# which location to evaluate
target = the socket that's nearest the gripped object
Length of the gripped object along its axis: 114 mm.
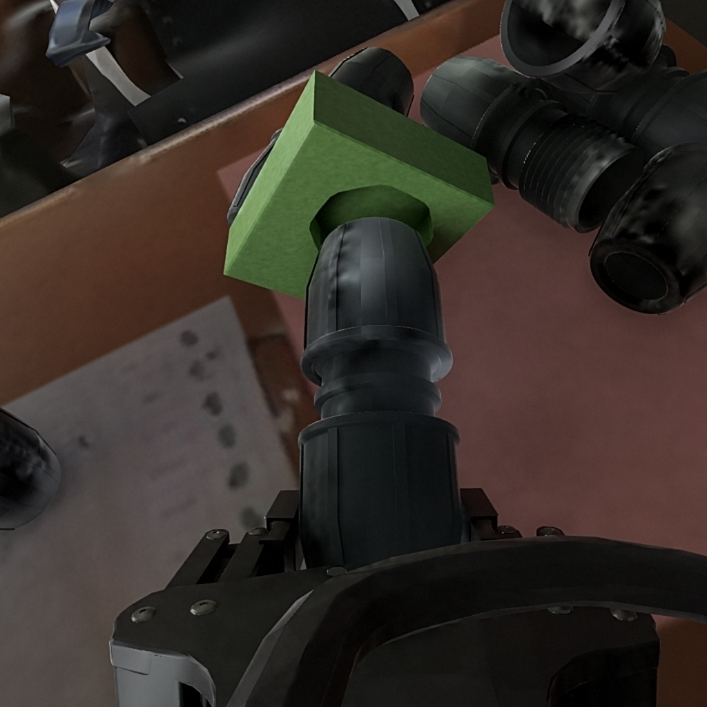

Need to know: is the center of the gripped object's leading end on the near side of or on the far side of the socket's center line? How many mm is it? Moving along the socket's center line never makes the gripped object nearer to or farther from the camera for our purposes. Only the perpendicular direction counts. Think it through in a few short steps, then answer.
Leading end at (372, 247), socket at (371, 232)
Gap along the axis ≈ 2.7 mm
Pushed straight in, it lands at (372, 241)
Its miss has a component of 8.5 px to the far side
Scale that way ≈ 2.02 px/mm
Offset = 8.5 / 2.02 = 4.2 mm
Final answer: 4.2 mm to the far side

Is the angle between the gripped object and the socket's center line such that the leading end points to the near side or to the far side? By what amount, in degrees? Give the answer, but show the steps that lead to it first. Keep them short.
Leading end at (372, 247)
50 mm back along its center line: (376, 380)
If it were straight, that would be at (377, 374)
The difference has a component of 7.4 px to the far side
At about 1.59 px/mm, that's 7.4 / 1.59 = 4.7 mm
Its rear end leans asin(4.7 / 50) = 5° that way, so its leading end points to the near side
Final answer: 5 deg to the near side

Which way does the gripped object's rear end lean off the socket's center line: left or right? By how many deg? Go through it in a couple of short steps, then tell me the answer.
Leading end at (372, 247)
50 mm back along its center line: (376, 380)
If it were straight, that would be at (377, 374)
The difference has a component of 1.1 px left
At about 3.31 px/mm, that's 1.1 / 3.31 = 0.3 mm
Its rear end leans asin(0.3 / 50) = 0° that way
Final answer: 0 deg
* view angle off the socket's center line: 47 deg
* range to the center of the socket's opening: 19.6 cm
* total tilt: 5 deg
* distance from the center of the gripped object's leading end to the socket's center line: 4.2 mm
